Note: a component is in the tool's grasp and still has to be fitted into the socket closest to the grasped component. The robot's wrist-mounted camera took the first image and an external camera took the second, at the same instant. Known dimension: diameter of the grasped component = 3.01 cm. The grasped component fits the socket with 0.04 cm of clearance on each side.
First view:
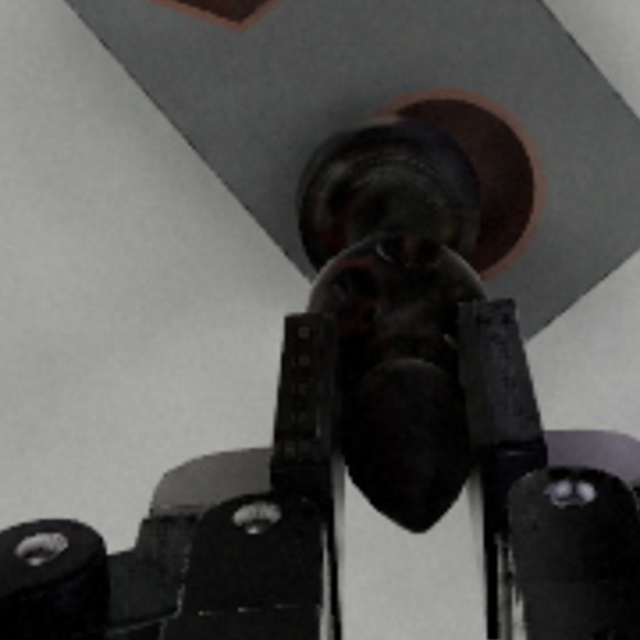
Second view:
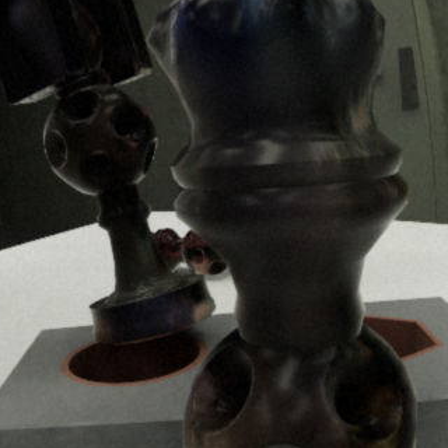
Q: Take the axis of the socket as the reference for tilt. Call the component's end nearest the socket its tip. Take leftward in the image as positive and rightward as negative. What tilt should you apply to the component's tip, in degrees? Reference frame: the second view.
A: 8°

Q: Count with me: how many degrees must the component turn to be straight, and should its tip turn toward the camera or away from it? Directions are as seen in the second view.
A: 8 degrees, away from the camera.

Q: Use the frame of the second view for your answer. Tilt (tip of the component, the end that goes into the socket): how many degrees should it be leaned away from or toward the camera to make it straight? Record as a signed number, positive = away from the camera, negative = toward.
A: 8°

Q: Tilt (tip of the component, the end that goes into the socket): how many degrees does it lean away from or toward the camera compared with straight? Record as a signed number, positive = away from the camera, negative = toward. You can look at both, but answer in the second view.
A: -8°

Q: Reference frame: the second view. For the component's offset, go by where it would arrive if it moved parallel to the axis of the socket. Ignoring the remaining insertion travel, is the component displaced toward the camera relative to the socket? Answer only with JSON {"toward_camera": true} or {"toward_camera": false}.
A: {"toward_camera": false}

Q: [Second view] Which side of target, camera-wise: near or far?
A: Far.

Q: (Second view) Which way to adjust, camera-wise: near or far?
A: Near.

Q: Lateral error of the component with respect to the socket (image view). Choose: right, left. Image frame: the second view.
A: Right
